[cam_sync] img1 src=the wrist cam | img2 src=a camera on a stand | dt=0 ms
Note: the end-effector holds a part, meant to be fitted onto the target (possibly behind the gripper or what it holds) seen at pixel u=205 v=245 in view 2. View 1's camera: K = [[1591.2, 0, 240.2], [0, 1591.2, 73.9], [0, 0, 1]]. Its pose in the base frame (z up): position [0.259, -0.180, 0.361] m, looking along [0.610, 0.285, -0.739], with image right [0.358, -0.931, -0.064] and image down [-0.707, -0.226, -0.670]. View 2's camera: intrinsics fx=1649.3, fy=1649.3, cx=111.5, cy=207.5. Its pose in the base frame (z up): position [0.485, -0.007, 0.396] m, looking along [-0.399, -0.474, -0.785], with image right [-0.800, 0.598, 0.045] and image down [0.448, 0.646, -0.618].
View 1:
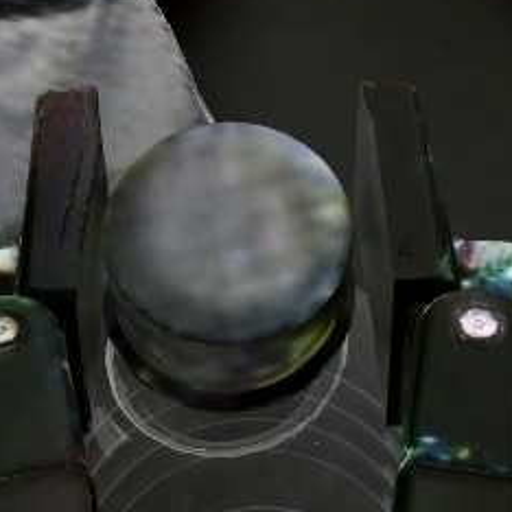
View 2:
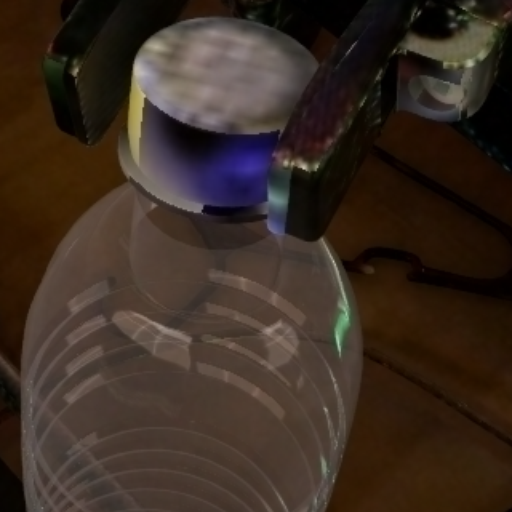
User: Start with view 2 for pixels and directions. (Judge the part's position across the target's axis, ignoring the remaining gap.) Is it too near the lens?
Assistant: No
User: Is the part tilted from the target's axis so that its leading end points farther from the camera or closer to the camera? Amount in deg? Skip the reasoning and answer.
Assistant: Closer, 10°
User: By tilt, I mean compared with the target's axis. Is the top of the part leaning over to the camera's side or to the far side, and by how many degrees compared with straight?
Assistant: To the far side, 10 degrees.
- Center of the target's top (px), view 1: (224, 347)
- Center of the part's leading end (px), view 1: (227, 293)
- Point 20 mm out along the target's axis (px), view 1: (213, 261)
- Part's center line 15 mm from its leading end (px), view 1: (226, 238)
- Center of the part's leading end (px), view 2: (217, 159)
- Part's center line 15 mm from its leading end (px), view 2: (229, 85)
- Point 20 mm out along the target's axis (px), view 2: (216, 169)
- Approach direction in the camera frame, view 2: [-0.05, 0.62, 0.78]
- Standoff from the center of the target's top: 18.0 mm
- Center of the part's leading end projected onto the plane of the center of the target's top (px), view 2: (207, 227)
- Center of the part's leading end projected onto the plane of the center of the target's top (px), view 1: (236, 369)
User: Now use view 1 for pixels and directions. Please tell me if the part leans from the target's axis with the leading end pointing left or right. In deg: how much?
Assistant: Left, 3°
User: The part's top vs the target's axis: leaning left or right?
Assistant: Right
